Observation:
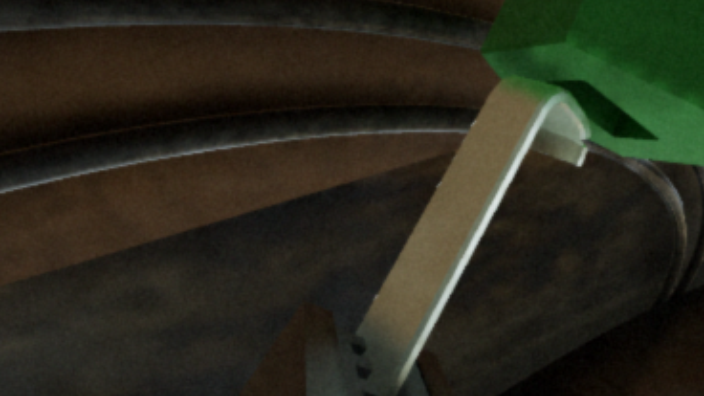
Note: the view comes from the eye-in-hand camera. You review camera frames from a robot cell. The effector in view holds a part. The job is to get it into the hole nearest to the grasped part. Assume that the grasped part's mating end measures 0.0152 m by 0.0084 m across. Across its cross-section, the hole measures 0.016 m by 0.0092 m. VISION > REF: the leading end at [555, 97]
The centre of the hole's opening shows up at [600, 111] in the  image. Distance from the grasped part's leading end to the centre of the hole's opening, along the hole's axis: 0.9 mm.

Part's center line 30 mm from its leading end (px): [445, 302]
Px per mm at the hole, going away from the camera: 2.4
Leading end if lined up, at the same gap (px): [597, 117]
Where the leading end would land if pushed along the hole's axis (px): [558, 91]
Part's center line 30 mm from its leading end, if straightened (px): [458, 309]
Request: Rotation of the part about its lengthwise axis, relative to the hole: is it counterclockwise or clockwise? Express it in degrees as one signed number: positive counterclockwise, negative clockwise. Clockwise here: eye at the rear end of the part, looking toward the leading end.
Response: -21.2
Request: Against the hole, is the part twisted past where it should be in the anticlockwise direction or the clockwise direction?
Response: clockwise
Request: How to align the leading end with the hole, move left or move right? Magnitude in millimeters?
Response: Right, 6.3 mm
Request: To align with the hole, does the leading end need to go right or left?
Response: Right
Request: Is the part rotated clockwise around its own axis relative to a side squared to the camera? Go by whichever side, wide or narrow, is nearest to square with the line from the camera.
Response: No
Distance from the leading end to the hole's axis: 6.3 mm
